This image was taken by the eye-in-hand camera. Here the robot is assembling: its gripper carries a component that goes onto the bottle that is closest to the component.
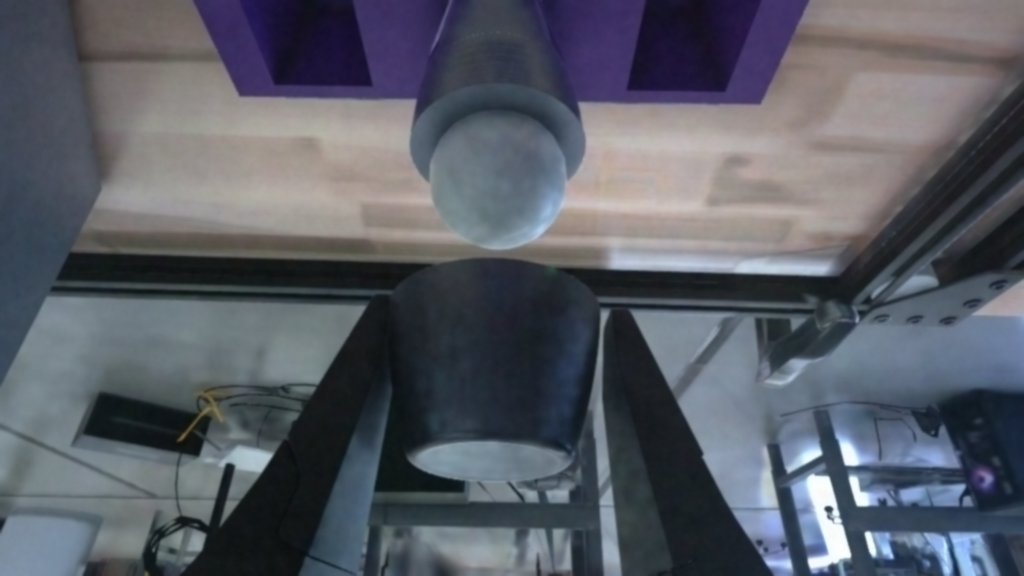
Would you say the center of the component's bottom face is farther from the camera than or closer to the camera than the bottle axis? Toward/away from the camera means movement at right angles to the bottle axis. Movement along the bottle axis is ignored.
Farther
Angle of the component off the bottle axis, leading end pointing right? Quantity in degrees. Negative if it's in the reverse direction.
0
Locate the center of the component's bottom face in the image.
[494, 316]
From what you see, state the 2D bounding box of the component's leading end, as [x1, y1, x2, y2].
[388, 256, 600, 360]
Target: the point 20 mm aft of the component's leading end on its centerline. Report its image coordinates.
[491, 405]
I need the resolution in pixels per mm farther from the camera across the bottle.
2.6
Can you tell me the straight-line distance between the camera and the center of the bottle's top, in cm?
13.4 cm
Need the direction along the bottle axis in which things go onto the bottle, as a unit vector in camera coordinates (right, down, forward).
[0.01, -0.85, 0.53]
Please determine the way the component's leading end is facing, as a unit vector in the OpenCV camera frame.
[0.02, -0.85, 0.52]
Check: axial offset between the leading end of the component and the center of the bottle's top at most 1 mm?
No
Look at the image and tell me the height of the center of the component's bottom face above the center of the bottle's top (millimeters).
21
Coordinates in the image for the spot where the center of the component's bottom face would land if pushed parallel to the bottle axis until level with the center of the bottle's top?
[497, 239]
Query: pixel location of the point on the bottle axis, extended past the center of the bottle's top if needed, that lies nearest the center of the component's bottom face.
[494, 312]
